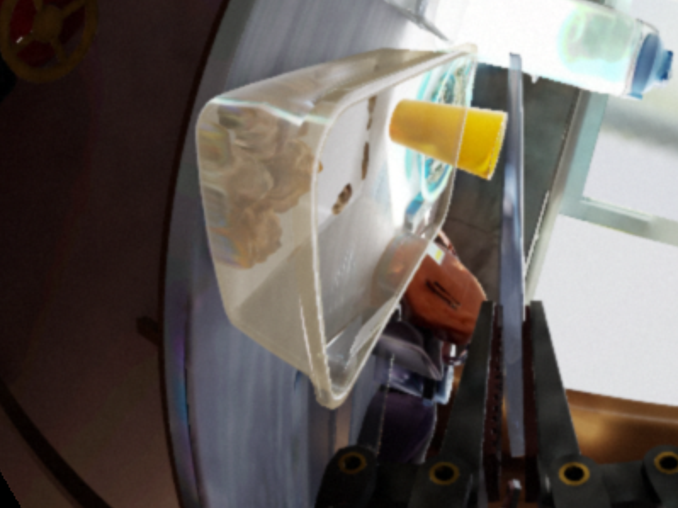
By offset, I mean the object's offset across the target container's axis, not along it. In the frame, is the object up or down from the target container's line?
It's down from the line in the frame.
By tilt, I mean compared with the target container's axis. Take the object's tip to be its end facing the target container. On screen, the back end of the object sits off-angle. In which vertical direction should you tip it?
Down
